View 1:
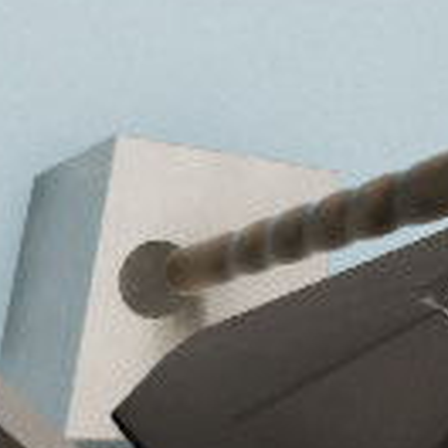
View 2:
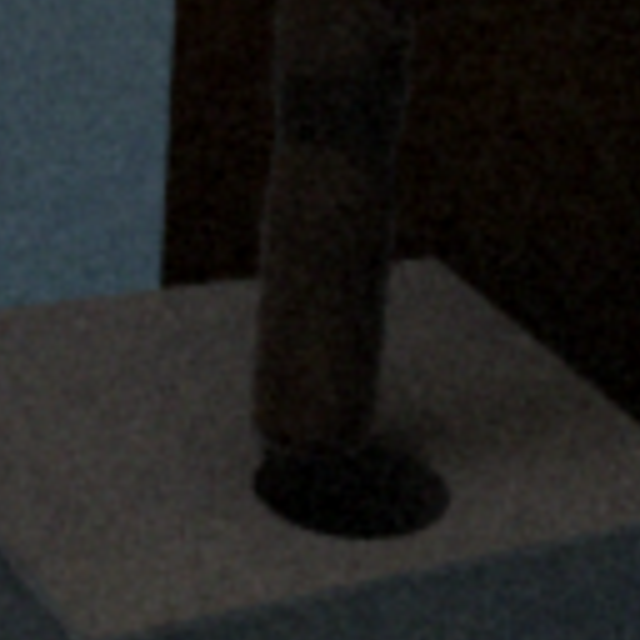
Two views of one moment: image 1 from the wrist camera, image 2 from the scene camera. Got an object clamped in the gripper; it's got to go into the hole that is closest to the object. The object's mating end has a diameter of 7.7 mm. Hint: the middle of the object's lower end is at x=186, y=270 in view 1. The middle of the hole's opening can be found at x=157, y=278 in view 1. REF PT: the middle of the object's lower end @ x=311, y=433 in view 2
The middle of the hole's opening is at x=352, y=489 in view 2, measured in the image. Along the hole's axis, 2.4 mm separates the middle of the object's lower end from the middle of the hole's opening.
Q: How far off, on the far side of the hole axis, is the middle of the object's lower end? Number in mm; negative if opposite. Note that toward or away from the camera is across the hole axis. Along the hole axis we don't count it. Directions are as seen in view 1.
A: +4
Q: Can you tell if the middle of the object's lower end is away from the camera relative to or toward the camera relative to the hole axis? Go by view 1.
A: away
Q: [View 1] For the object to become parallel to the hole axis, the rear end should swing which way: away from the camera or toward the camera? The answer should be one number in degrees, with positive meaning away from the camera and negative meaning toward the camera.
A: +0.6
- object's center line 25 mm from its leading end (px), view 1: x=262, y=245
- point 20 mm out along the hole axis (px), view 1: x=216, y=258
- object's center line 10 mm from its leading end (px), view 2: x=323, y=291
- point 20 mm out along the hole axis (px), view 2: x=377, y=196
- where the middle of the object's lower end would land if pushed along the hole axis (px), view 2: x=309, y=466
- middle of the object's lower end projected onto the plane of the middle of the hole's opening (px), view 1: x=179, y=273
